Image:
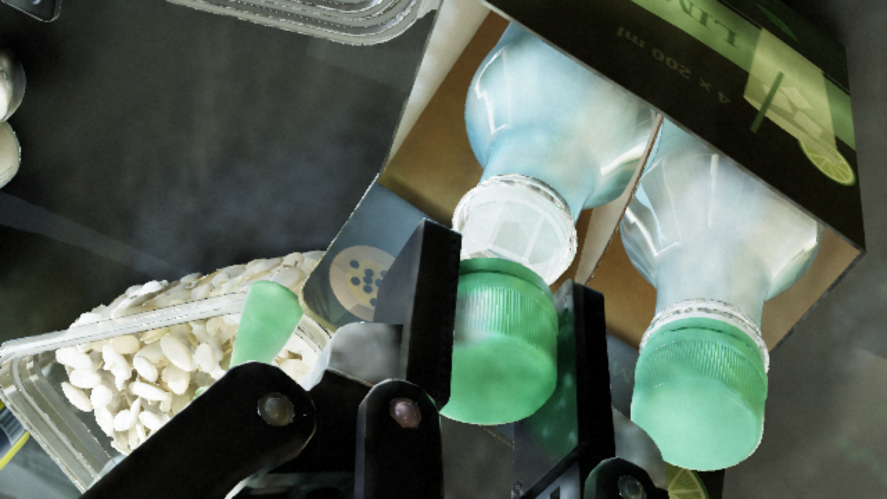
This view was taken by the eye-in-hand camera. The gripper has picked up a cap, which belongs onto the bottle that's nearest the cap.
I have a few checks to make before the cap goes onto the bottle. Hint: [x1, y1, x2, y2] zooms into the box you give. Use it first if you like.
[390, 210, 600, 420]
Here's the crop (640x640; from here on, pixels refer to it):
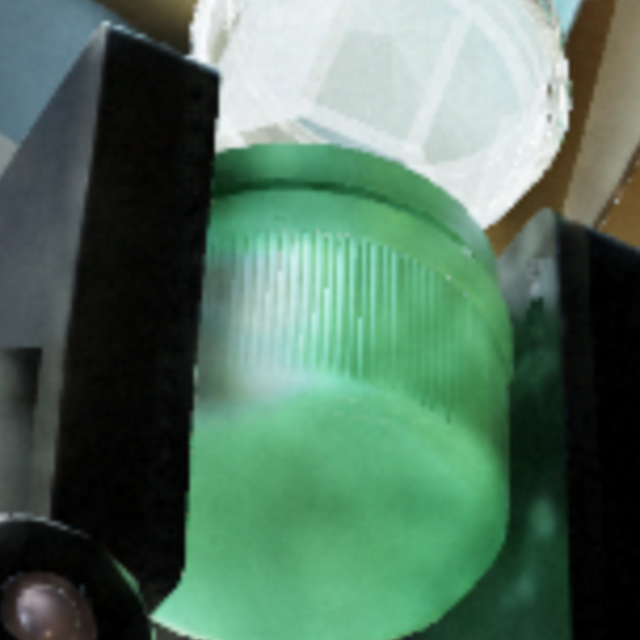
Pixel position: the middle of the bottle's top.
(311, 234)
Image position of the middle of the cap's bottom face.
(296, 284)
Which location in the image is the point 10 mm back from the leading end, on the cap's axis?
(291, 410)
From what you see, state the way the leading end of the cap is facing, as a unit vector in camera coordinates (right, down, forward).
[0.06, -0.69, 0.72]
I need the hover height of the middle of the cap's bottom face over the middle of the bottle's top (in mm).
5.5
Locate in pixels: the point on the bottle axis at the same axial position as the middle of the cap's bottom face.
(288, 288)
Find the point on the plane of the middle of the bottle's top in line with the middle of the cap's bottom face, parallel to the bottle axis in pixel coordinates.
(319, 230)
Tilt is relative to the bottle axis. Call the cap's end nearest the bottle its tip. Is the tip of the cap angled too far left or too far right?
Too far left
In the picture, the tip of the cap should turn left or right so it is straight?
right
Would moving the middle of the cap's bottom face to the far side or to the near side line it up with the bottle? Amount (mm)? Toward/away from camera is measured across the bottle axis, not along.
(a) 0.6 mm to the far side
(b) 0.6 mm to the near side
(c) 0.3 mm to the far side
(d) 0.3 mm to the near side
a
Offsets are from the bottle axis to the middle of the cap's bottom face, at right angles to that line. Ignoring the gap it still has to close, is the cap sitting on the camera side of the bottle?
Yes
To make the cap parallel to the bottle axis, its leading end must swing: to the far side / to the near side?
far side
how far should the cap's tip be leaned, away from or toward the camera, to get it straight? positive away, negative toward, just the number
+4°
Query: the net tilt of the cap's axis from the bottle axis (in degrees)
15
